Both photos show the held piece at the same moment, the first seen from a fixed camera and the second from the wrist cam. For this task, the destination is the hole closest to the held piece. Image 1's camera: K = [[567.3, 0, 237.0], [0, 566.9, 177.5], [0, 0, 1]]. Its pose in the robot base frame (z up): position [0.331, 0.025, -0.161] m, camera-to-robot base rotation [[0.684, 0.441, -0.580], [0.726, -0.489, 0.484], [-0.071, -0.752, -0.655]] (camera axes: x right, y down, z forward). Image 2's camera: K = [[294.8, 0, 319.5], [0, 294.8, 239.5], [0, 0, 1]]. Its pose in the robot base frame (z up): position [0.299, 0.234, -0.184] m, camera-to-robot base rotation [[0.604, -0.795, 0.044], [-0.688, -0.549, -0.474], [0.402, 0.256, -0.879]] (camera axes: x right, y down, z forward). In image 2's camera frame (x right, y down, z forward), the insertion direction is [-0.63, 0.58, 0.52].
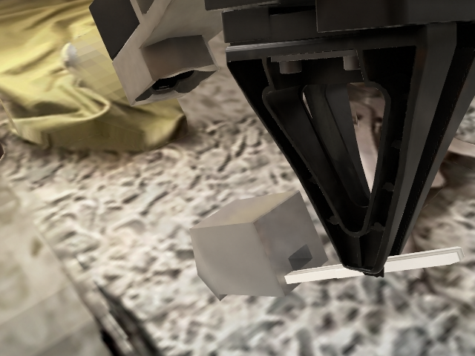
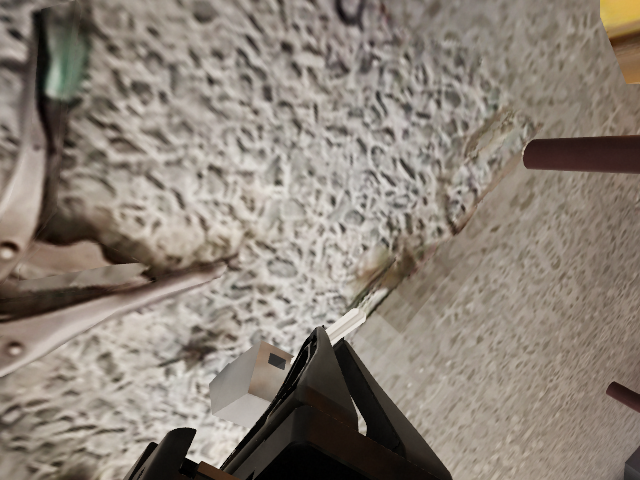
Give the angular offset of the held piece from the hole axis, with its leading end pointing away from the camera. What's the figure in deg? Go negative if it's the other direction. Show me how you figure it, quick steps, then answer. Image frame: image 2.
If it were straight, the held piece would be seen about 41° from end-on
It's seen about 34° from end-on
Its tail end leans 41 - 34 = 7° closer to the camera, so its leading end points farther from the camera
So: 7
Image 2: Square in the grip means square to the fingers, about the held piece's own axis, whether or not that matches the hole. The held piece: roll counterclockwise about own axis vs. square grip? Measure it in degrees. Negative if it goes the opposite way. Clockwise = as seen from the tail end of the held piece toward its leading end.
1
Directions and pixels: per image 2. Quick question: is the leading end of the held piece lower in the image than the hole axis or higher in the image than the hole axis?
lower
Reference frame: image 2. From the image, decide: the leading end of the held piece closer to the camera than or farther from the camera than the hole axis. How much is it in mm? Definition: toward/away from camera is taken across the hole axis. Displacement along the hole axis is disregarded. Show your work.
Image 2: leading end at (294,363), hole at (277,361)
Image 1: leading end at (289,277), hole at (300,258)
Let g be the gap along the axis, d the offset away from image 2's camera, and s the offset downward in image 2
s ≈ 6.1 mm
In image 2 it looks 8.0 mm out along the axis: 0.62 g + 0.78 d - 0.02 s = 8.0
In image 1 it looks -4.5 mm out along the axis: 0.7 g - 0.19 d - 0.69 s = -4.5
Solving: g = 2.0 mm, d = 8.8 mm
So: farther, 8.8 mm
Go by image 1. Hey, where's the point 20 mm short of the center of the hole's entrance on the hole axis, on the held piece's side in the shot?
(340,257)
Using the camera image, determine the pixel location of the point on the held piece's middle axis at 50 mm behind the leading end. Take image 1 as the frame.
(410,261)
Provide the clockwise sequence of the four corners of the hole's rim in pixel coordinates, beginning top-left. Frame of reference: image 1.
(287,257), (306,243), (312,258), (294,273)
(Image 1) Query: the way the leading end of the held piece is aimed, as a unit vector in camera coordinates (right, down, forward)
[-0.67, 0.22, 0.70]
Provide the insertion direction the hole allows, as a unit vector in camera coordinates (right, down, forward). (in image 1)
[-0.62, 0.13, 0.78]
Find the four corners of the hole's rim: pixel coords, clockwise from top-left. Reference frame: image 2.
(270,352), (286,359), (284,370), (267,363)
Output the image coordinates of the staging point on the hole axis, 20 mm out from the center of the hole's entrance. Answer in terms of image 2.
(297,348)
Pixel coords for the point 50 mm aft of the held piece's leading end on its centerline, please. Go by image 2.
(341,327)
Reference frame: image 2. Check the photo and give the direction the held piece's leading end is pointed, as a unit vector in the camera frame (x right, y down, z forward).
[-0.52, 0.61, 0.60]
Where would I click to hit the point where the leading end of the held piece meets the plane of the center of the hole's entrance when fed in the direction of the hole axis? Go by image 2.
(292,364)
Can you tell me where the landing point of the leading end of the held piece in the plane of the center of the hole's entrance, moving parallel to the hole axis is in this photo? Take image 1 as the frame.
(285,277)
